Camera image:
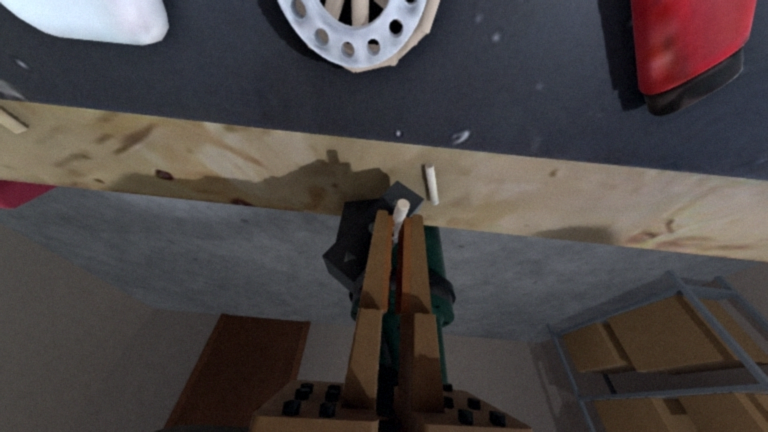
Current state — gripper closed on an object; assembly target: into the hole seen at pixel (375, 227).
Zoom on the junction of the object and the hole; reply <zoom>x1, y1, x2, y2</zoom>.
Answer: <zoom>340, 190, 440, 290</zoom>
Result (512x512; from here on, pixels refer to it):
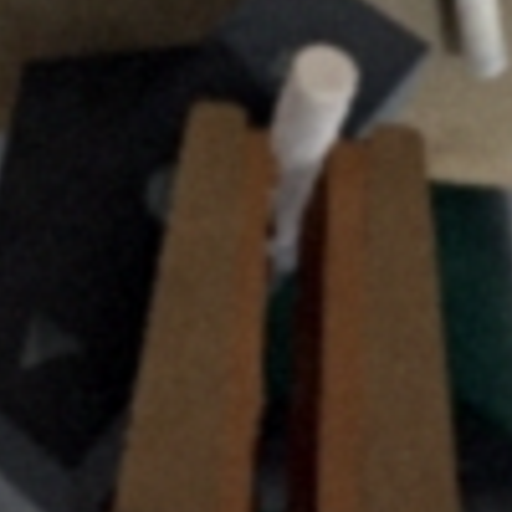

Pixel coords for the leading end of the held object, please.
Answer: [272, 224]

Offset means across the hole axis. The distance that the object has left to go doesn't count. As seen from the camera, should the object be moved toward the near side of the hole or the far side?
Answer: far

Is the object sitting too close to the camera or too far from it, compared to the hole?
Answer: Too close

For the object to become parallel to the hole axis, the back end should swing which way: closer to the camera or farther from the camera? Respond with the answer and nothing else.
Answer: Closer

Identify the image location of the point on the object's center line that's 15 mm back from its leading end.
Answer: [302, 133]

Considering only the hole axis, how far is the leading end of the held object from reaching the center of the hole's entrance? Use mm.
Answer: 1 mm

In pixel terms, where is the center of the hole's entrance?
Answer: [180, 194]

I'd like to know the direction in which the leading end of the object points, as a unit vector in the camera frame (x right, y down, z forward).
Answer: [-0.12, 0.53, 0.84]

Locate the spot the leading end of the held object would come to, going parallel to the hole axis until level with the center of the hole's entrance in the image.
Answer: [271, 227]
